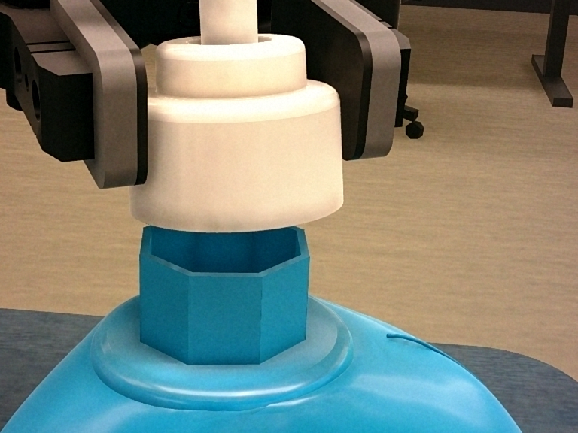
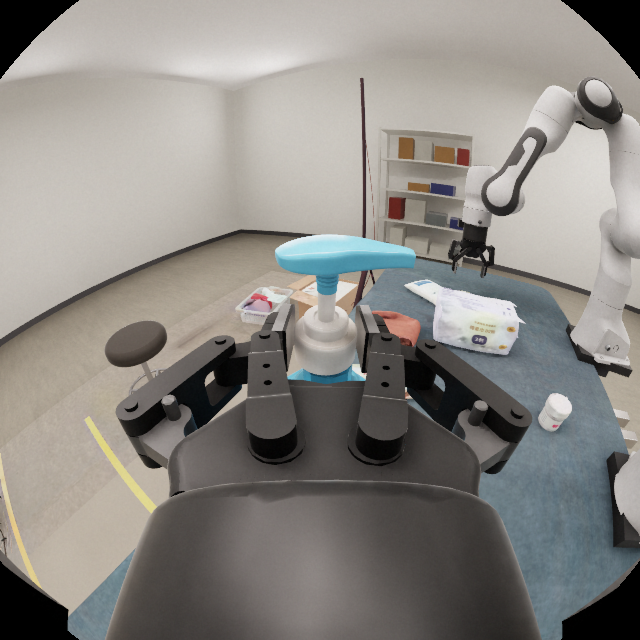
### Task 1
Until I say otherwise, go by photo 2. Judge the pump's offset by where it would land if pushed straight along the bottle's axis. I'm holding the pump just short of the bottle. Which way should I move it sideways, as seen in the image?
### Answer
Right.
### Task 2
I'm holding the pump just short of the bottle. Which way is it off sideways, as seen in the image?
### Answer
Left.
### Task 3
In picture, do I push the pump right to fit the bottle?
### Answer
Yes
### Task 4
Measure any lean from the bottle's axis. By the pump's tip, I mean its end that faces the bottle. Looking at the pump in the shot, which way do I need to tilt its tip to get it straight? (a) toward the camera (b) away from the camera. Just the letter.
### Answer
a
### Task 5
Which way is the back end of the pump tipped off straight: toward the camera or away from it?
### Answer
The back end is tipped toward the camera.
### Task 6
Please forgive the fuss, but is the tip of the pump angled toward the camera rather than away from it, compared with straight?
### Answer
No
